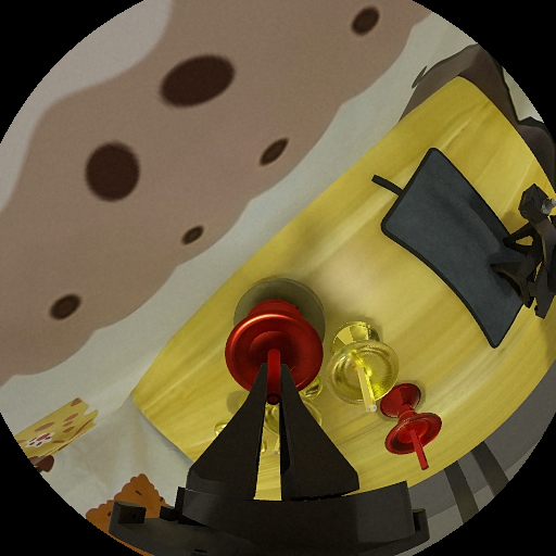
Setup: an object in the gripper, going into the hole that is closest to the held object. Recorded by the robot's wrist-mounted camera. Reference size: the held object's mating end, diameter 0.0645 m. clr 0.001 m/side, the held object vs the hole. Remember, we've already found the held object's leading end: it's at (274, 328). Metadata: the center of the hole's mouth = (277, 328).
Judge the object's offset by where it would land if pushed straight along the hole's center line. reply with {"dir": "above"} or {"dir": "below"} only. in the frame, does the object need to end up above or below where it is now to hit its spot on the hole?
{"dir": "below"}
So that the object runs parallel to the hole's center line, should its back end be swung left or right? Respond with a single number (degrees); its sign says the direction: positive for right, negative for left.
-14
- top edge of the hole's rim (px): (277, 299)
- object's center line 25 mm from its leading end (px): (274, 336)
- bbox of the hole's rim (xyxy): [249, 299, 306, 354]
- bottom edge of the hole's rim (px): (277, 354)
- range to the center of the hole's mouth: 24.2 cm
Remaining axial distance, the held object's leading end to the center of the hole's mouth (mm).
Can't tell exactly at this size: about 1 to 26 mm. A closer look would settle it.
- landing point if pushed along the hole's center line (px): (277, 325)
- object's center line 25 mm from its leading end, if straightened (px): (268, 336)
